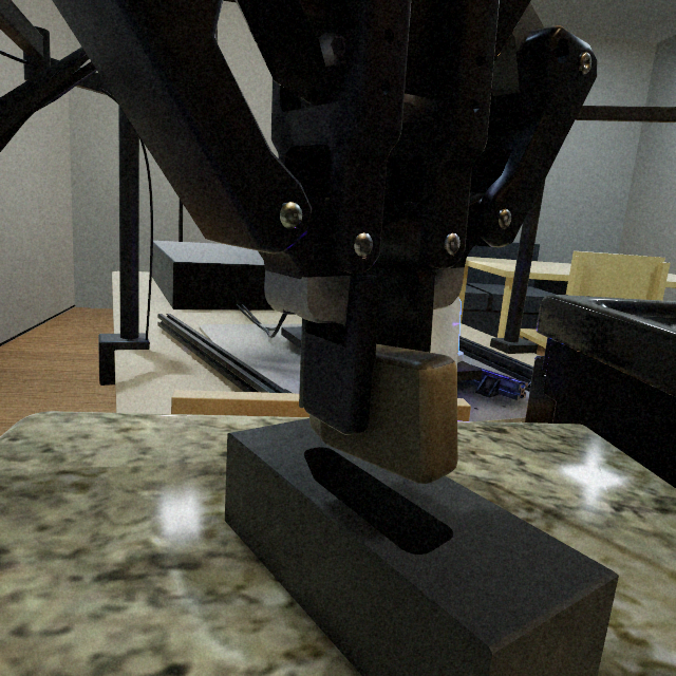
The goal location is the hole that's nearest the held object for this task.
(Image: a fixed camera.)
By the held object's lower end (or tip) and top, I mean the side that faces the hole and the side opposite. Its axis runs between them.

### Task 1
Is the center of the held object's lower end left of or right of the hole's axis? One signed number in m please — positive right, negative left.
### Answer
0.001

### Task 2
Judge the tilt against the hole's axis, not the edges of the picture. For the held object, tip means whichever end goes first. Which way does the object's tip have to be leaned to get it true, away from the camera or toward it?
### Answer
Away

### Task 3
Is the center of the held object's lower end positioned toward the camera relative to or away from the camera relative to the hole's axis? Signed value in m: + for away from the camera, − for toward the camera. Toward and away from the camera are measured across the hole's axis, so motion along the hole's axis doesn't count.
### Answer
0.001

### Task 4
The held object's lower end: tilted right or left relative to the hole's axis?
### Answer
right
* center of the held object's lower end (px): [367, 452]
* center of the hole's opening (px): [361, 491]
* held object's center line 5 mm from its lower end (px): [367, 433]
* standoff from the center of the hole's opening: 0.011 m
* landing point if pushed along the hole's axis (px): [363, 490]
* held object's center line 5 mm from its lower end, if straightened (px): [369, 433]
